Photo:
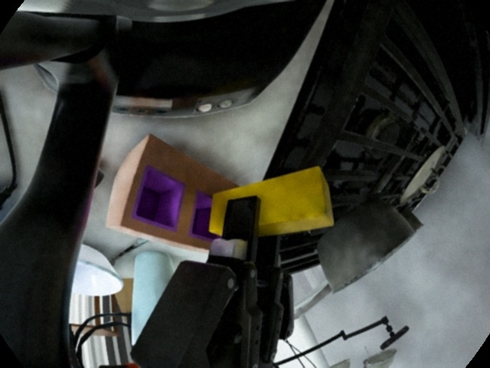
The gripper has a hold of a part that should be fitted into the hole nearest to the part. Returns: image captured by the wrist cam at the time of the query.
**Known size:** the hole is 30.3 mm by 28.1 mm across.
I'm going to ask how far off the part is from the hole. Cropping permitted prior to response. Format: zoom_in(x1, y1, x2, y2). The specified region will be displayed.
zoom_in(130, 90, 370, 330)
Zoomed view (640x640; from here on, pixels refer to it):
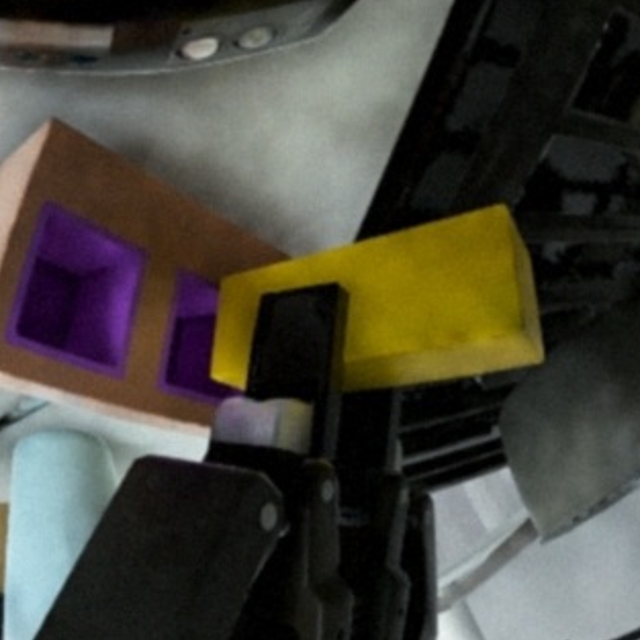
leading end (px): x=245, y=341
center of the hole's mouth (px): x=211, y=342
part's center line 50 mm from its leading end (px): x=410, y=310
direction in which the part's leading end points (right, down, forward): [-0.84, 0.23, 0.49]
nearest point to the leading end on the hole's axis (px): x=229, y=340
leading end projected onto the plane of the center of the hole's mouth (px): x=227, y=343
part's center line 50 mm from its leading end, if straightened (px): x=401, y=321

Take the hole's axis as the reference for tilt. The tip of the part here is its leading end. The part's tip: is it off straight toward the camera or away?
Toward, by 7°.

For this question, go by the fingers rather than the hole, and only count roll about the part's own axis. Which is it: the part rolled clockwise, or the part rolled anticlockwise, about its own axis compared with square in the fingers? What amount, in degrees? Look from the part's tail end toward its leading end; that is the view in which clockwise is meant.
anticlockwise, 1°

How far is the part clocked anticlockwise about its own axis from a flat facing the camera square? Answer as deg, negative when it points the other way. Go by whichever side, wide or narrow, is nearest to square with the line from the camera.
-23

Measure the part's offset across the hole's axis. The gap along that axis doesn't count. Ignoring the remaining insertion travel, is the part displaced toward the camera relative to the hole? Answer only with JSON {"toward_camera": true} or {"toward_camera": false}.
{"toward_camera": false}

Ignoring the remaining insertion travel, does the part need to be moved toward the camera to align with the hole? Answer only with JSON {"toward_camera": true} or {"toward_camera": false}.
{"toward_camera": true}
